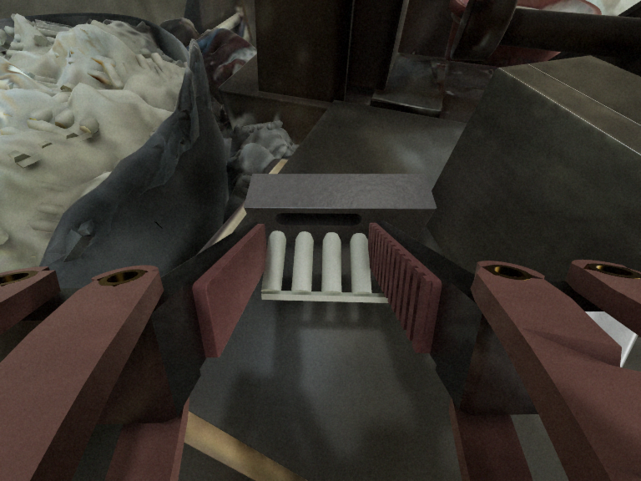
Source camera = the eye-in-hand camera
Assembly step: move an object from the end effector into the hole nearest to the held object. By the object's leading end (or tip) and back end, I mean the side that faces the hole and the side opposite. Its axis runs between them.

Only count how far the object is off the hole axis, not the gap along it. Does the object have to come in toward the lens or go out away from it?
out

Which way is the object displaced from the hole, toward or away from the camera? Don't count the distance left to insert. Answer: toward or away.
toward

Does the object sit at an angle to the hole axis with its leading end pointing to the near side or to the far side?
Near side

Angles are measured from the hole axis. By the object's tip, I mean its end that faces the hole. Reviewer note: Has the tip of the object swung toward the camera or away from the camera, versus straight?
The tip has swung 6° toward the camera.

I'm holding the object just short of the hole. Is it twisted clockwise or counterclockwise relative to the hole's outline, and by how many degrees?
Clockwise, 2 degrees.
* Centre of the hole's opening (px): (318, 219)
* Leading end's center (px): (318, 234)
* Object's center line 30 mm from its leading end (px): (316, 297)
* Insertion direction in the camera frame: [0.02, -0.85, 0.53]
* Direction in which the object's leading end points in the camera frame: [0.03, -0.90, 0.43]
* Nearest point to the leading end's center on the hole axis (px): (317, 249)
